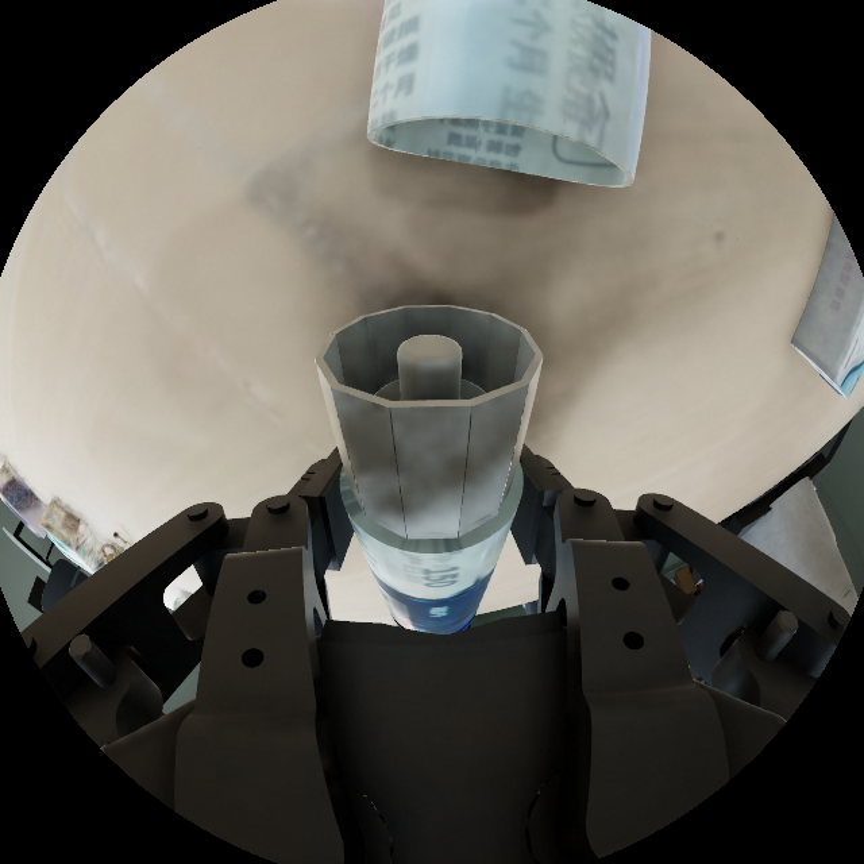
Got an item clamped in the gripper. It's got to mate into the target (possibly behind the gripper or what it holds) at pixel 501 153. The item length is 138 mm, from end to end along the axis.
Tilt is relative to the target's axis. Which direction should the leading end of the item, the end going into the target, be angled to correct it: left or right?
right
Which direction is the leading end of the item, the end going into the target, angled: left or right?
left
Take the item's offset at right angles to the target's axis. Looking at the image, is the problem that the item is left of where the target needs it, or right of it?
It's left of it.
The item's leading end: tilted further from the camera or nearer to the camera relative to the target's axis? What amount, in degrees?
nearer, 1.3°
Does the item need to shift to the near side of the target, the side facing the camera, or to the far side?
far
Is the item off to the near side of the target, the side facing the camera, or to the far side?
near
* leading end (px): x=428, y=340
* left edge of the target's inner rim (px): x=377, y=143
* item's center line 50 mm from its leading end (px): x=431, y=503
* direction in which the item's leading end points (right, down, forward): [-0.01, -0.74, -0.67]
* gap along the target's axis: 36.1 mm
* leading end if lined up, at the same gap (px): x=473, y=325
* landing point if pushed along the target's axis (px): x=452, y=134
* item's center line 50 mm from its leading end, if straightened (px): x=412, y=504
